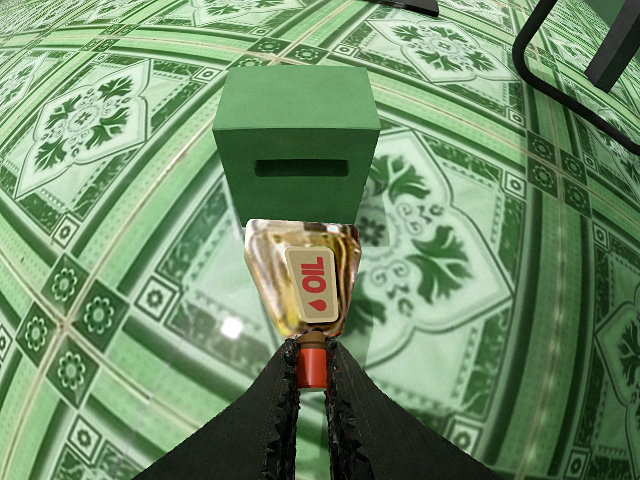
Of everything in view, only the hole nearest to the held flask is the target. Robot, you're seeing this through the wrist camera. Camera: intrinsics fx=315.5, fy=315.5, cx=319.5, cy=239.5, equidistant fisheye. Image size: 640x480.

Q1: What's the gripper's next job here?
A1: Tilt the held flask's tail end 4° left and 7° to the far side, pivoting on its leading end. Roll it 11° counterclockwise, as seen from its tail end. Shift the held flask 7.9 mm to the far side. Then push it straight in.
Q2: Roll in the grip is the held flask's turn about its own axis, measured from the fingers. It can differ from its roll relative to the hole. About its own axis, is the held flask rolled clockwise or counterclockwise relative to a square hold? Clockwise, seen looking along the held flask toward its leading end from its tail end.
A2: Clockwise
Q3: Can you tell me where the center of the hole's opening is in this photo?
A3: (301,168)
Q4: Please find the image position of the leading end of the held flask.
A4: (302,227)
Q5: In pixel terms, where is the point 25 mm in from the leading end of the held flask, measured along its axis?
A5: (307,287)
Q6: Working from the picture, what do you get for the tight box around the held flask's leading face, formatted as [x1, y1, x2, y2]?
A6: [246, 216, 357, 237]
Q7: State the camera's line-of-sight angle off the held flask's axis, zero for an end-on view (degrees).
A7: 54
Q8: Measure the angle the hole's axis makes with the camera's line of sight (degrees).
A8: 50
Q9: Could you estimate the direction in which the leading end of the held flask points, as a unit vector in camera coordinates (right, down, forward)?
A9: [-0.11, -0.83, 0.55]
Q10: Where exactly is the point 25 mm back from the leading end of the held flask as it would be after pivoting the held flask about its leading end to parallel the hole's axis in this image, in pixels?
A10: (302,290)
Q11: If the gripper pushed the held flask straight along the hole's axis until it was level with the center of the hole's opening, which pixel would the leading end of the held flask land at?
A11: (301,156)
